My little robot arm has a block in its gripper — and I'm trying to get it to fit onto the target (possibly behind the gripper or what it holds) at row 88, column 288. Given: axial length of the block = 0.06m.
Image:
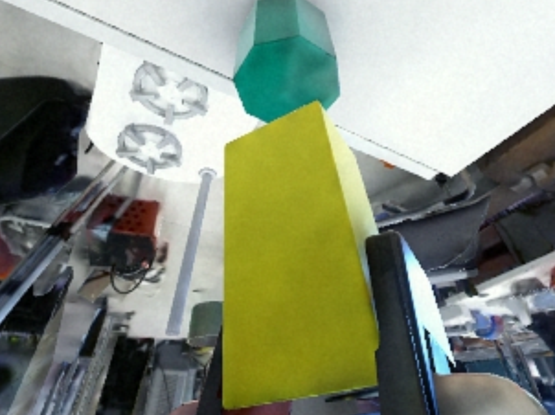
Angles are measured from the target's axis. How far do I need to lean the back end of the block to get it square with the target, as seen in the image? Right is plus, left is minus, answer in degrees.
-4°

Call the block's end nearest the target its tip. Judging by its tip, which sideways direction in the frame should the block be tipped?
Right

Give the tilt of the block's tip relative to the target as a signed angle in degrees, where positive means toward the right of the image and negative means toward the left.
-4°

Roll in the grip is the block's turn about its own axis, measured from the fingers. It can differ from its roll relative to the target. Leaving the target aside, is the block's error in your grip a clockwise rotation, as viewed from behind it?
Yes

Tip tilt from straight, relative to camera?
6° toward the camera.

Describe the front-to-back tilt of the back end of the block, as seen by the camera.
Leaning away from the camera

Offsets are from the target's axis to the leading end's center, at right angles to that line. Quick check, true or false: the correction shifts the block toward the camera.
True

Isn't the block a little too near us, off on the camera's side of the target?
No

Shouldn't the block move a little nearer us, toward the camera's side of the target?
Yes
